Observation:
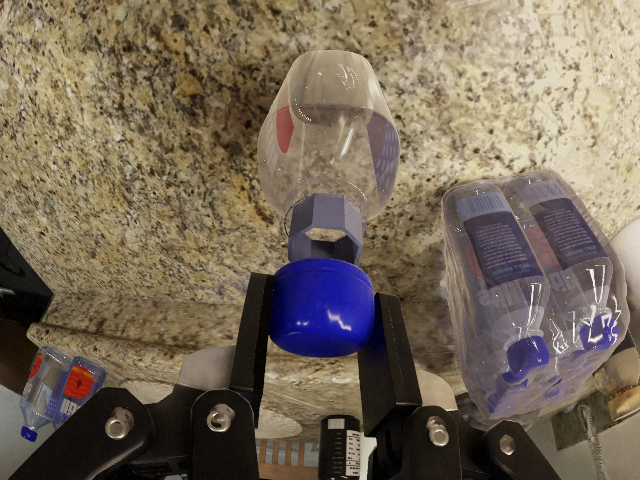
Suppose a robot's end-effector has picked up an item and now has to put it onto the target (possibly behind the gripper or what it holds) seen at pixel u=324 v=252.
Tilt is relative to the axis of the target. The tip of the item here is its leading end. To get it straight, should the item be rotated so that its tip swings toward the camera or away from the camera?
Away from the camera
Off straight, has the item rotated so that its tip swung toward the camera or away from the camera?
Toward the camera
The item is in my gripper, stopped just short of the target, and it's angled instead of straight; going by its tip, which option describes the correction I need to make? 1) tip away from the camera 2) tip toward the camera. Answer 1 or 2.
1
